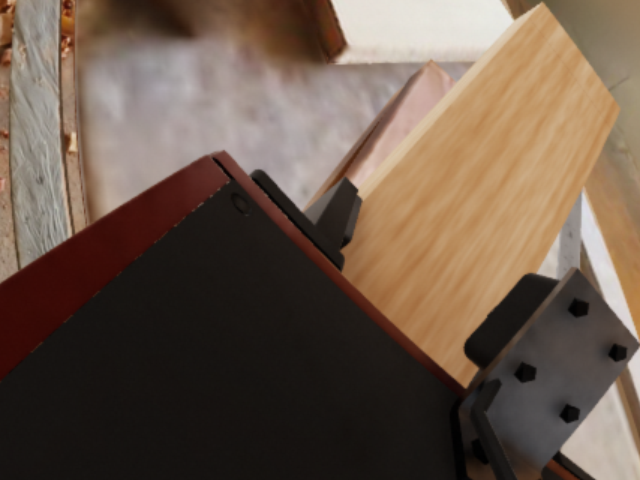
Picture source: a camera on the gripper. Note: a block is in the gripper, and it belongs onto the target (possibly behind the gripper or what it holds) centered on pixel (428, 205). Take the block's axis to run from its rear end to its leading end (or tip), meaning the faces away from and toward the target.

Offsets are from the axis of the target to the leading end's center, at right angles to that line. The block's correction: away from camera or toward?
Away from the camera.
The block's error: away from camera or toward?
Toward the camera.
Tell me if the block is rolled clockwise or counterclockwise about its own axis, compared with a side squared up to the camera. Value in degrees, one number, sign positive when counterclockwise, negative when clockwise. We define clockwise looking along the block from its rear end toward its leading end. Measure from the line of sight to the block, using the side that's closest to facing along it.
29
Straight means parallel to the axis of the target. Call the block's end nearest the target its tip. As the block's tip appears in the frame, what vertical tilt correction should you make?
Tip tilted down
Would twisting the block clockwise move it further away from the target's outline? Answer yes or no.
Yes
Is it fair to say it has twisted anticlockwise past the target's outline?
No
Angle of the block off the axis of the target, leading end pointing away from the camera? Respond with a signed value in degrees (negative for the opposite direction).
8
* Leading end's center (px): (470,189)
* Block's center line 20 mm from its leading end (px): (500,180)
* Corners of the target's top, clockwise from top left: (430,57), (521,143), (424,403), (272,303)
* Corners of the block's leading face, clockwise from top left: (515,19), (591,120), (397,430), (250,303)
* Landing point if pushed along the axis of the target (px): (425,213)
